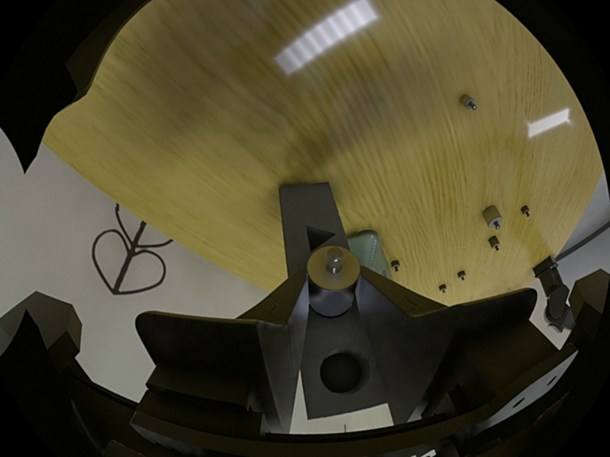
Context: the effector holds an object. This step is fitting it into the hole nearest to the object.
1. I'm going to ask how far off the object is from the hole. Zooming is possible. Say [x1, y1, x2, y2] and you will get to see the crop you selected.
[270, 220, 400, 350]
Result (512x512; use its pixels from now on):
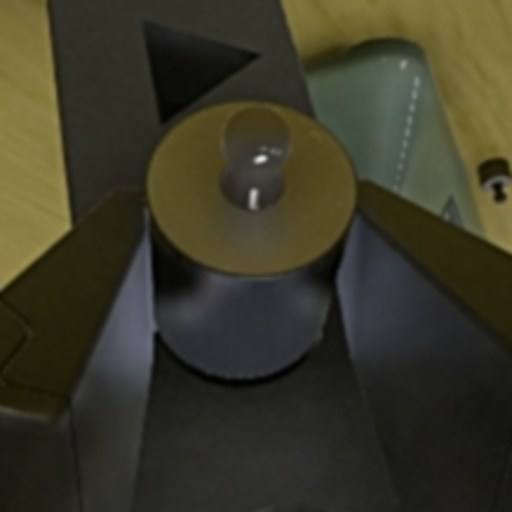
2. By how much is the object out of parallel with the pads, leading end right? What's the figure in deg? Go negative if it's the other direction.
0
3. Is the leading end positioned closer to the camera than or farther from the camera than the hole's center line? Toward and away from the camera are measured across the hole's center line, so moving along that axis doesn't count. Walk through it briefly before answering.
Leading end at (239, 297), hole at (238, 302)
Gap along the axis ≈ 7.6 mm
Pushed straight in, it lands at (235, 317)
Its miss has a component of 15.0 px closer to the camera
Scale that way ≈ 6.68 px/mm
Offset = 15.0 / 6.68 = 2.2 mm
Answer: Closer
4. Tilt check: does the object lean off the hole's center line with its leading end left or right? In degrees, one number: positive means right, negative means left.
1
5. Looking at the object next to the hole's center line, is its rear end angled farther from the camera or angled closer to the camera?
Farther
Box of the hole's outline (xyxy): [148, 223, 327, 388]
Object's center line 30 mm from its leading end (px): (253, 166)
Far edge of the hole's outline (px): (251, 224)
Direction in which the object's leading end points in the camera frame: [0.04, 0.69, 0.72]
